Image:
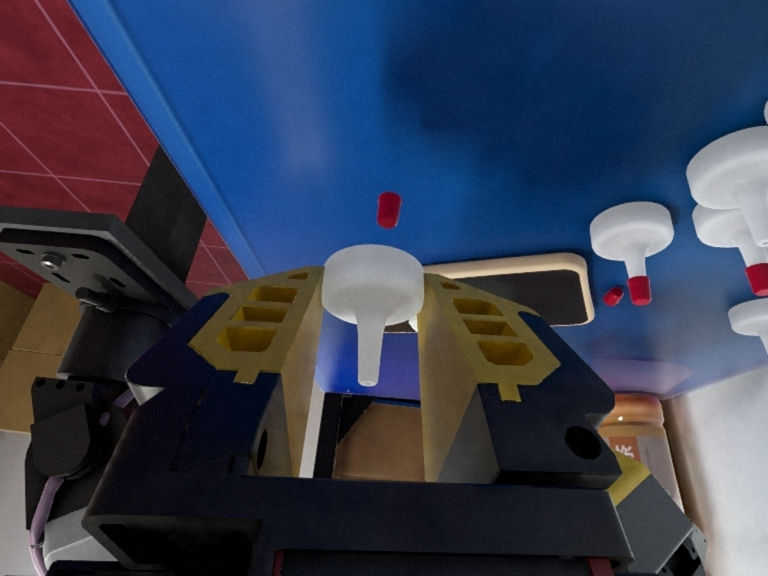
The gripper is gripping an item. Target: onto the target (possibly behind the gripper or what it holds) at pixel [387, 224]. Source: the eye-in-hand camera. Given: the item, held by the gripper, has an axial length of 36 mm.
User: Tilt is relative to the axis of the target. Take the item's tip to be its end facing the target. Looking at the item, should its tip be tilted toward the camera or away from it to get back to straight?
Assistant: toward
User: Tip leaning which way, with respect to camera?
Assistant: Away from the camera.
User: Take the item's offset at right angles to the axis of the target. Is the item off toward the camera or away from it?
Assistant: toward
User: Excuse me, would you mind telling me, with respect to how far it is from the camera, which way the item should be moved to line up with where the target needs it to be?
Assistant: Farther from the camera
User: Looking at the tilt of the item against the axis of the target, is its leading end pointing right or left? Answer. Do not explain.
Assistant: Left
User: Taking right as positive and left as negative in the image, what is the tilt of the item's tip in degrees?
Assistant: -4°
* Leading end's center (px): [373, 274]
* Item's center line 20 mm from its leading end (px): [370, 331]
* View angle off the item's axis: 58°
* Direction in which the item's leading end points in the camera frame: [0.03, -0.86, 0.51]
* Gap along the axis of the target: 20.8 mm
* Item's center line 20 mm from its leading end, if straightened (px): [366, 332]
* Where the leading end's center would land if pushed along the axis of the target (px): [380, 220]
